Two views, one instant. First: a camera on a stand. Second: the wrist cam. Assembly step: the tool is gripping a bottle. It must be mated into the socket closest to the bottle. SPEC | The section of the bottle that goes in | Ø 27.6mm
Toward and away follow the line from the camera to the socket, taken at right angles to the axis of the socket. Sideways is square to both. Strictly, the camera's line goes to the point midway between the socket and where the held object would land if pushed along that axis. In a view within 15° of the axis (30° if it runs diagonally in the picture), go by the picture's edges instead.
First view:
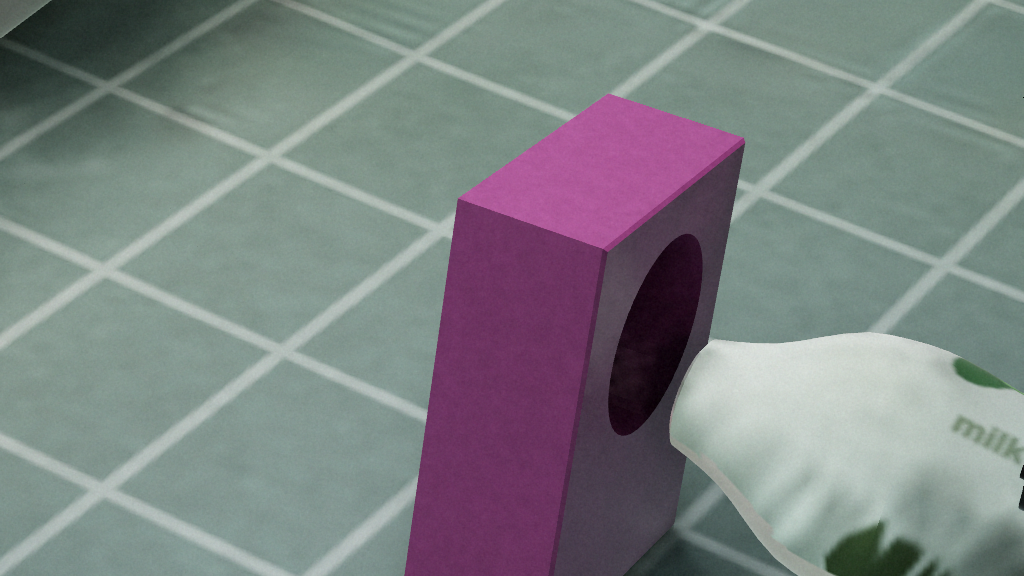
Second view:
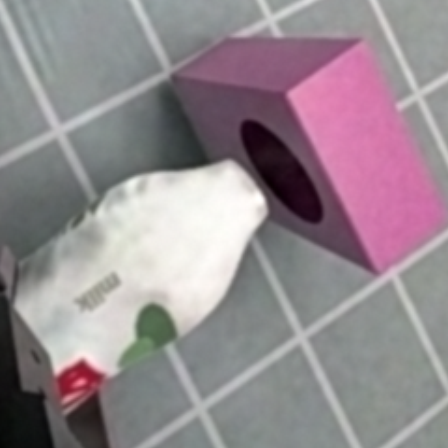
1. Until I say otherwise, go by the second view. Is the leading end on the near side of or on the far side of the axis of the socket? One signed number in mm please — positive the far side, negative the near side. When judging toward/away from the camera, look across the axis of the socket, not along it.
8.0
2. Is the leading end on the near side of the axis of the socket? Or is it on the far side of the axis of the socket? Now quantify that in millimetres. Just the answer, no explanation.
8.0 mm to the far side
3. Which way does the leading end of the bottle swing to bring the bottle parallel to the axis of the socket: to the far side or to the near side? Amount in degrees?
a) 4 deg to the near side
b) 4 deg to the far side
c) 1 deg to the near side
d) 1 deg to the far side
b
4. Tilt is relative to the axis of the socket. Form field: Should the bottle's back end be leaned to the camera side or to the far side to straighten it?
The back end should be leaned 4° to the camera side.
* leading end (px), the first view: [690, 390]
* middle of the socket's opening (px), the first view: [656, 335]
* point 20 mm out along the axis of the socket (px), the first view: [780, 379]
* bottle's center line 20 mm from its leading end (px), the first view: [813, 441]
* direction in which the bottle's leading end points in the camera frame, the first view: [-0.88, -0.36, 0.31]
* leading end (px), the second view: [249, 185]
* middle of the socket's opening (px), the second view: [279, 171]
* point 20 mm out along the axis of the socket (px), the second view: [217, 218]
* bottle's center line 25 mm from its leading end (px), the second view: [170, 242]
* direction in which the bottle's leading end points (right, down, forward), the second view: [0.82, -0.53, 0.23]
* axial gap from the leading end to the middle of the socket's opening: 6.1 mm
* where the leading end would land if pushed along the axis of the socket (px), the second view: [267, 172]
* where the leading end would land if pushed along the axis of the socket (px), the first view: [653, 377]
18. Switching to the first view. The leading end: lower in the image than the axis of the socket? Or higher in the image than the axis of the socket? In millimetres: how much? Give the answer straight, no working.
6.0 mm lower
